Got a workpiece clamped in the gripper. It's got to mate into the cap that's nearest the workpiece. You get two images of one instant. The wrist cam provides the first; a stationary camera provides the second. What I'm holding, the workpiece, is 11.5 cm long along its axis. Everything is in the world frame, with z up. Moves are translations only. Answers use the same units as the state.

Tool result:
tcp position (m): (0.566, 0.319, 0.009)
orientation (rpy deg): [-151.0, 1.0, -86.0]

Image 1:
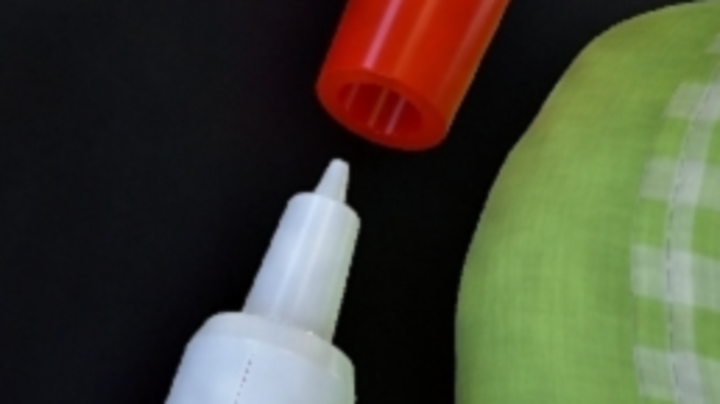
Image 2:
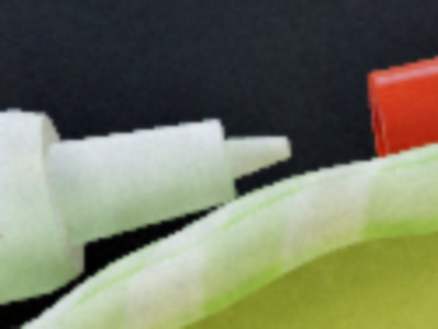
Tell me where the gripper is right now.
(0.566, 0.319, 0.009)
